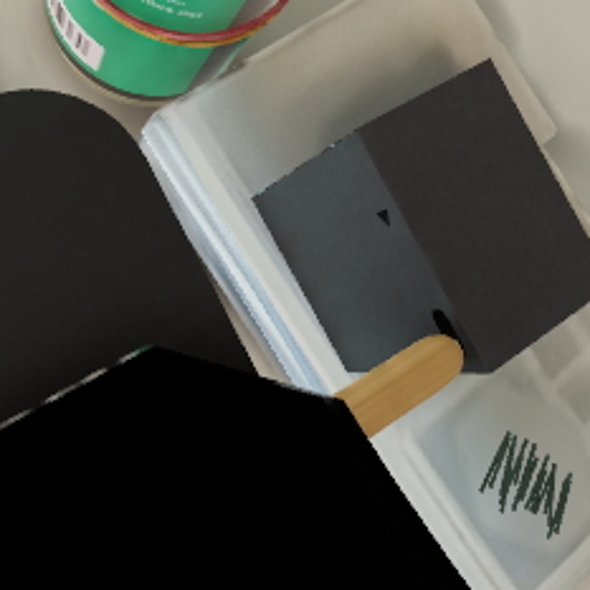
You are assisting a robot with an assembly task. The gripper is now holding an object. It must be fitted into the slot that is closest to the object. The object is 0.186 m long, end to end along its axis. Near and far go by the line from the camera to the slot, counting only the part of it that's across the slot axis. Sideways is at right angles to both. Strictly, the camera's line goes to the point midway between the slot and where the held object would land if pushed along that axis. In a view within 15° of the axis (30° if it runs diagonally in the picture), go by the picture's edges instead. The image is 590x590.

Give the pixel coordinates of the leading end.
[457, 347]
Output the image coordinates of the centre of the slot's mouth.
[448, 333]
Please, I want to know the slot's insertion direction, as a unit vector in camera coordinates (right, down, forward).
[0.82, -0.46, 0.34]
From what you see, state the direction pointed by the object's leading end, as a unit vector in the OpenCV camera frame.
[0.83, -0.43, 0.35]
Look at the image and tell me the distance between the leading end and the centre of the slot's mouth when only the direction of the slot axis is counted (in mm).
3.1 mm
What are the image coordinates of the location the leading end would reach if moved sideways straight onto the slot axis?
[437, 341]
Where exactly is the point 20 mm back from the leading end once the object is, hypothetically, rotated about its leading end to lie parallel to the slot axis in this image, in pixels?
[380, 400]
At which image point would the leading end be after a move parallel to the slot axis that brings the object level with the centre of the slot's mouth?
[468, 339]
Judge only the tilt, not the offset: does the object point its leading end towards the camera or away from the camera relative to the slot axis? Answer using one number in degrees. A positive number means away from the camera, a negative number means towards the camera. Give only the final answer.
0.9
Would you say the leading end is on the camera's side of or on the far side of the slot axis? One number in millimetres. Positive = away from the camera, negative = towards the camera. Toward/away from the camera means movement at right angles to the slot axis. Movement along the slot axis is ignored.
-5.2
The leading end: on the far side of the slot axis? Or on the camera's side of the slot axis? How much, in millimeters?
camera's side, 5.2 mm
